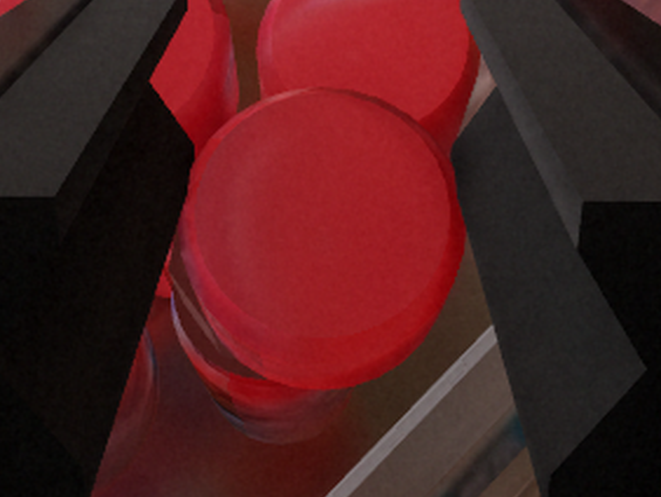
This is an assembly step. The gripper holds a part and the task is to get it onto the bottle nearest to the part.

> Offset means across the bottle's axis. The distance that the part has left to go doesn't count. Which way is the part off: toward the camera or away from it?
Toward the camera, 5.0 mm.

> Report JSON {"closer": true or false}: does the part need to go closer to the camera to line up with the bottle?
{"closer": false}

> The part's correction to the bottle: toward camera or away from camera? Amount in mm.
Away from camera, 5.0 mm.

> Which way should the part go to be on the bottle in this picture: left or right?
left
